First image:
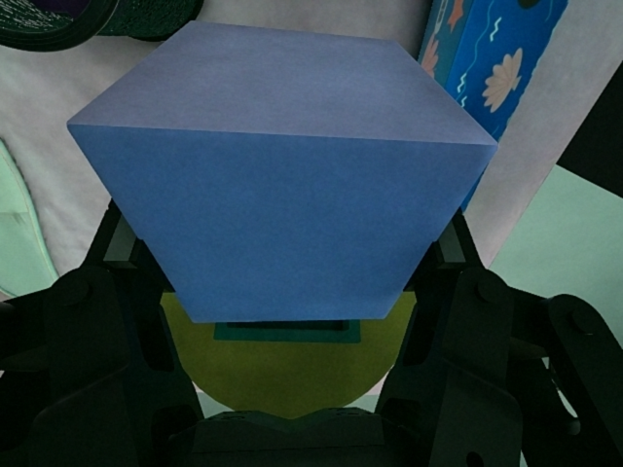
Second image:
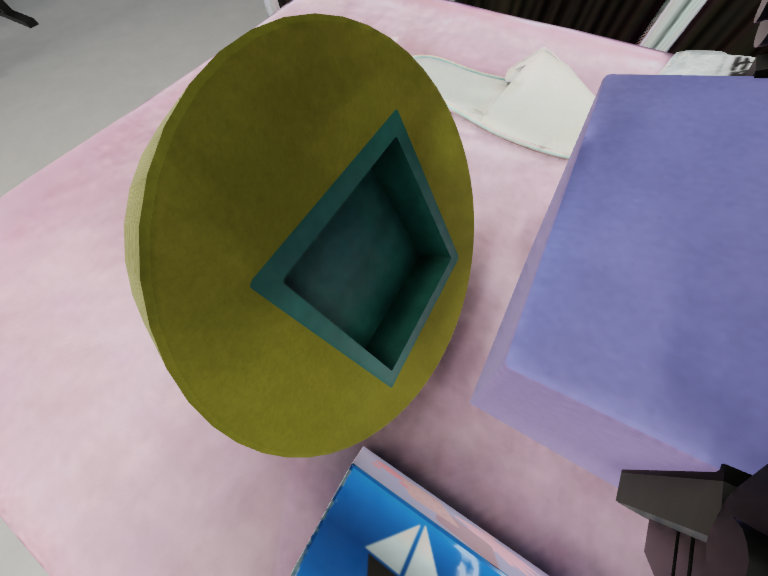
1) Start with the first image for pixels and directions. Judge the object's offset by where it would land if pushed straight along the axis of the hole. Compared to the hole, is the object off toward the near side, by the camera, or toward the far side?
Toward the near side, 4 mm.

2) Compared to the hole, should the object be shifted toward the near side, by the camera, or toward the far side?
Toward the far side, 4 mm.

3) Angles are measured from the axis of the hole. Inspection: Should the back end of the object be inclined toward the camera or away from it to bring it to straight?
The back end should be inclined 18° toward the camera.

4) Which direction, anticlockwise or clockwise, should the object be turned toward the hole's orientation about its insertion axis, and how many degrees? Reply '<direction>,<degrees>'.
clockwise,3
